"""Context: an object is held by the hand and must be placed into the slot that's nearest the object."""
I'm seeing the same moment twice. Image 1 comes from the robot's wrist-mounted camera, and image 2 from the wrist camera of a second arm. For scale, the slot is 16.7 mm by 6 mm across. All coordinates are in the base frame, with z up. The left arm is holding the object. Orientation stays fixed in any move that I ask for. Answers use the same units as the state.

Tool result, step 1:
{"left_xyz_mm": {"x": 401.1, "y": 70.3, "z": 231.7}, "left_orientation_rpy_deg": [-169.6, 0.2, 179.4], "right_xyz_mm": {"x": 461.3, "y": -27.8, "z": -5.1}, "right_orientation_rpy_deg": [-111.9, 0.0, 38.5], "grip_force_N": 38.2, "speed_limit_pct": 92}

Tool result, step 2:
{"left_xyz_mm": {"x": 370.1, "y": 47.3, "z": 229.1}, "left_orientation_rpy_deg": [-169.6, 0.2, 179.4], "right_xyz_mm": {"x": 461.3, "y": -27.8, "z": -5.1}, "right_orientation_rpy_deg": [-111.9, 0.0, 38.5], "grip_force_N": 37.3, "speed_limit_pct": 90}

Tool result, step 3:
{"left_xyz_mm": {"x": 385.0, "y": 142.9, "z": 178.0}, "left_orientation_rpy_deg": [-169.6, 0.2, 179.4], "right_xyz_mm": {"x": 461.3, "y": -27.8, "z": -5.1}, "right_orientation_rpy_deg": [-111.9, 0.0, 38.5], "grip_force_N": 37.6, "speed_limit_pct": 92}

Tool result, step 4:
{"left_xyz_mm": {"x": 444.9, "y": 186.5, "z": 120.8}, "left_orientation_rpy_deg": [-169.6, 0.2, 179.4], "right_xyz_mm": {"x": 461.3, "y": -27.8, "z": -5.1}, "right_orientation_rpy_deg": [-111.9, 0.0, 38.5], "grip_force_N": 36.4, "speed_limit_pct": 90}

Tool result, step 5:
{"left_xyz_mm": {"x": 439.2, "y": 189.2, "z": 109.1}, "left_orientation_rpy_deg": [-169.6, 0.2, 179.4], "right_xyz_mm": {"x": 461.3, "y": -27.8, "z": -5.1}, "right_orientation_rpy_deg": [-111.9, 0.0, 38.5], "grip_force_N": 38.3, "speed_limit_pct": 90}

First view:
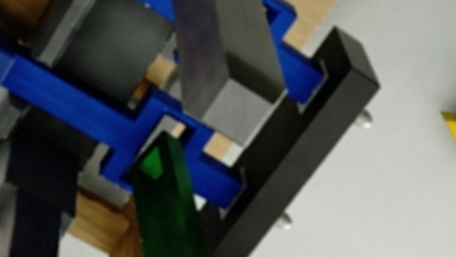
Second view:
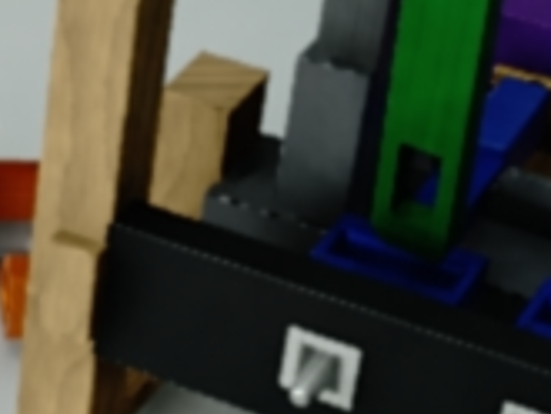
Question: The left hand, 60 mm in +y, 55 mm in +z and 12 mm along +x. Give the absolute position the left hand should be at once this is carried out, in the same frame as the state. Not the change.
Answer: {"x": 451.2, "y": 249.2, "z": 164.1}
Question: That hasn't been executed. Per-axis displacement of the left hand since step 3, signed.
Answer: {"x": 54.2, "y": 46.3, "z": -68.9}
